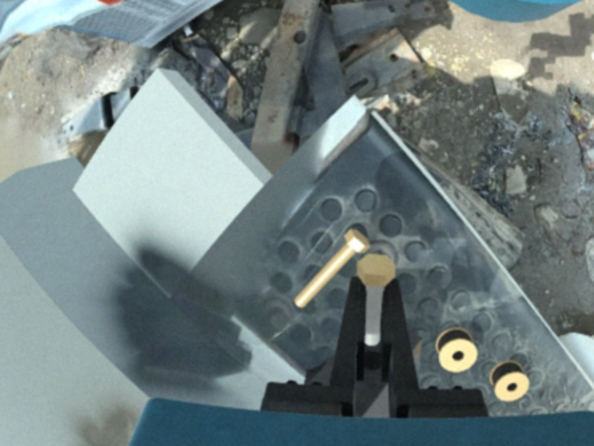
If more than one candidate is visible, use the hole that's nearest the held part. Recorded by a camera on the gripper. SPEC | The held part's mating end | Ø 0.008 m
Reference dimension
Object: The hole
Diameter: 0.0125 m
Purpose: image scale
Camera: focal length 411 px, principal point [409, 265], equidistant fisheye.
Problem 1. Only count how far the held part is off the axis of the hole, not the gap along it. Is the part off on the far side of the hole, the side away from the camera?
Yes
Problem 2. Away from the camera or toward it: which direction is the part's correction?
Toward the camera.
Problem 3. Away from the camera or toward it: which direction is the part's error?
Away from the camera.
